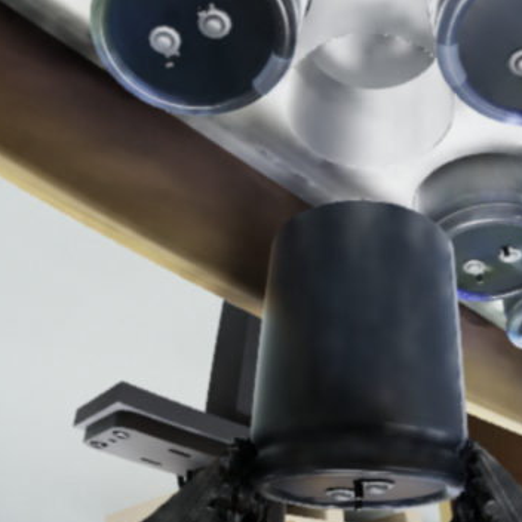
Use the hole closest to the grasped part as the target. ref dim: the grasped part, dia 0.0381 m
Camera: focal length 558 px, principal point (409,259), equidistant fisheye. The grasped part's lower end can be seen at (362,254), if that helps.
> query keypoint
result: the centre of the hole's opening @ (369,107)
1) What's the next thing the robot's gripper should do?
Shift the grasped part 14.2 mm closer to the camera. Then slide it straight in.

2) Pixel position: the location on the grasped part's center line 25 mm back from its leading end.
(360,363)

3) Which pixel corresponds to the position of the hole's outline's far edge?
(366,168)

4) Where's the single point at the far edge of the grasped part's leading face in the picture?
(360,299)

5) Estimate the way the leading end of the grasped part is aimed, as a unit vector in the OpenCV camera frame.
[-0.03, -0.83, 0.56]

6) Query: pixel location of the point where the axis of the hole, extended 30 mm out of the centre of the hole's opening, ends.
(364,204)

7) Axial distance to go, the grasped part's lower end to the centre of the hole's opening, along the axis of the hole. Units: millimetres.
31.5 mm

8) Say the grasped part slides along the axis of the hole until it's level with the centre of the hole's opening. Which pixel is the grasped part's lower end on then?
(366,152)

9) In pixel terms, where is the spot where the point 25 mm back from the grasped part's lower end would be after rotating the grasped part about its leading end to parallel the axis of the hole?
(359,361)
